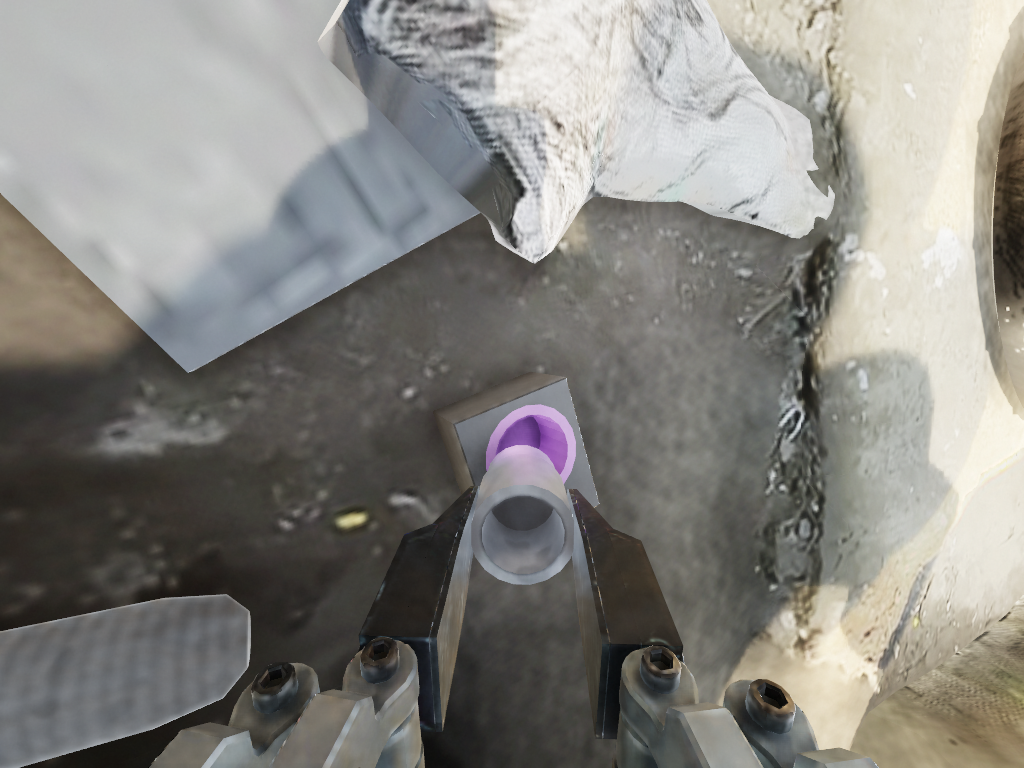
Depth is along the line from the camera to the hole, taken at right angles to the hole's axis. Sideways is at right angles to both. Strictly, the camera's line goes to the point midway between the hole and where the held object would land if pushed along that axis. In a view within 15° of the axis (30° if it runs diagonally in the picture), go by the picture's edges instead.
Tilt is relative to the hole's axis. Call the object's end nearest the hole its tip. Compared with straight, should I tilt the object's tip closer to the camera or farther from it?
Closer to the camera.
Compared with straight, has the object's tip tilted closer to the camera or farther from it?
Farther from the camera.
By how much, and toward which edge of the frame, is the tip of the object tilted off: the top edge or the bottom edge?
16° toward the top edge
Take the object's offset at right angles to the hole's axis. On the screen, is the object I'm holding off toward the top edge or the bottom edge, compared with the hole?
bottom
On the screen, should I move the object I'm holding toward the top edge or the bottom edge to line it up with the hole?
top
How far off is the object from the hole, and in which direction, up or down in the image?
9.4 mm down
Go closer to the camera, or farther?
Farther.
